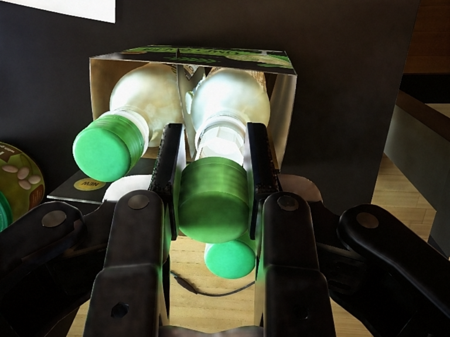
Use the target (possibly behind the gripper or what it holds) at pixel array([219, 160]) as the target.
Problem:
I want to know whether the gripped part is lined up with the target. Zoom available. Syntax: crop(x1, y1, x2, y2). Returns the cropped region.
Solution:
crop(130, 120, 280, 270)
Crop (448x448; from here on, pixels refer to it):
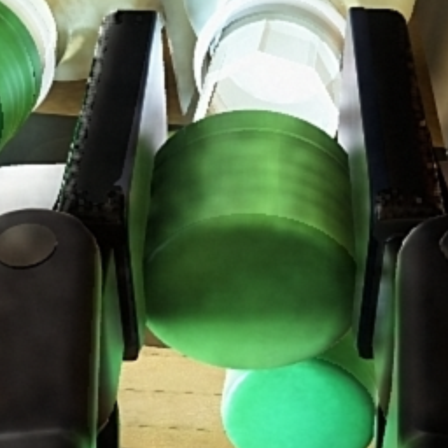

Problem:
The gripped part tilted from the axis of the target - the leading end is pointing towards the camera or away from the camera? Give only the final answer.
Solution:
Towards

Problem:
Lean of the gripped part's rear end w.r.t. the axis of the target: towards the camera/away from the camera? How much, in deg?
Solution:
Away, 12 degrees

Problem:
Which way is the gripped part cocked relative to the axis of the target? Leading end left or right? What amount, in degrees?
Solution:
Left, 8 degrees

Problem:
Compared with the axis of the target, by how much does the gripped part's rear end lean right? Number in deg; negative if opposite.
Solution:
+8
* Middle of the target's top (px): [265, 121]
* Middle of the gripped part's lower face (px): [252, 193]
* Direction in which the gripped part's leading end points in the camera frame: [-0.01, -0.63, 0.77]
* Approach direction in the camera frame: [0.08, -0.44, 0.89]
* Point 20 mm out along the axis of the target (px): [249, 191]
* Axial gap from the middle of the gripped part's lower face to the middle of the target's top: 19.9 mm
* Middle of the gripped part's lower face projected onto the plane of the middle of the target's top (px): [267, 124]
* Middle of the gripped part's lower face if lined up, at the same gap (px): [250, 191]
